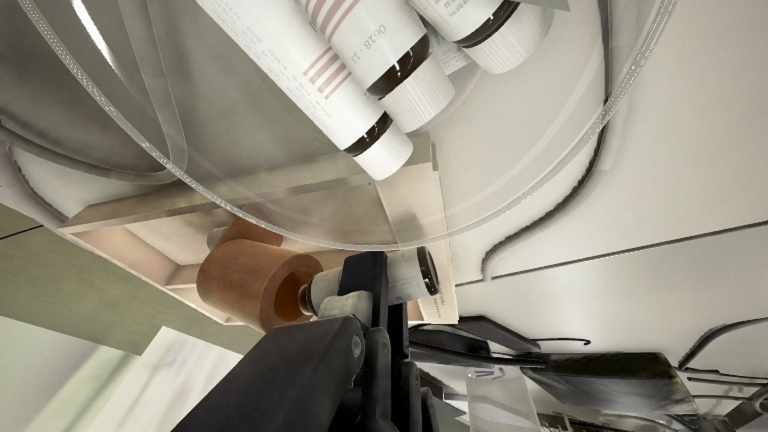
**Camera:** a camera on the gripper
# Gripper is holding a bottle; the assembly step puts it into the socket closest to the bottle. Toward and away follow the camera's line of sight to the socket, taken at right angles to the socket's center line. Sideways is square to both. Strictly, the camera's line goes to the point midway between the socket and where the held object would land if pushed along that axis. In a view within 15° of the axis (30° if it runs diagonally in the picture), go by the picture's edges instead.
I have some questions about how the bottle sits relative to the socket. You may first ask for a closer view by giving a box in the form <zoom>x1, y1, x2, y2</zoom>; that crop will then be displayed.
<zoom>250, 210, 470, 430</zoom>
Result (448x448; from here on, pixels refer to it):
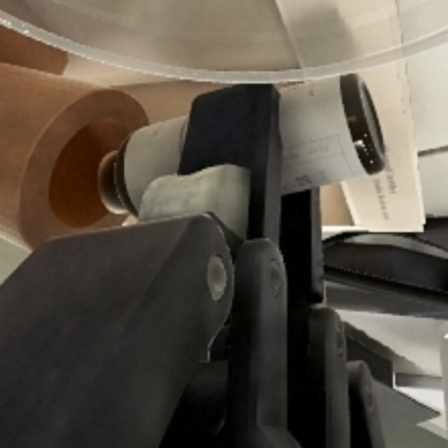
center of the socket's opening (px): [95, 172]
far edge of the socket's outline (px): [127, 183]
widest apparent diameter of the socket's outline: 118 px
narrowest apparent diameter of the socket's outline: 74 px
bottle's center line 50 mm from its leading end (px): [291, 138]
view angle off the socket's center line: 47.4°
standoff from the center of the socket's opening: 7.6 mm
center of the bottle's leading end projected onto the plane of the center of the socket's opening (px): [97, 174]
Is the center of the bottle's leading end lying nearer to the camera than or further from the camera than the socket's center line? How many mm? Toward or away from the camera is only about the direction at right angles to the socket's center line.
further, 1.0 mm
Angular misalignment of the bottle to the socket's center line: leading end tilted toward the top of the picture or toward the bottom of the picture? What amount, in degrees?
down, 25.7°
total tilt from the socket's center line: 25.8°
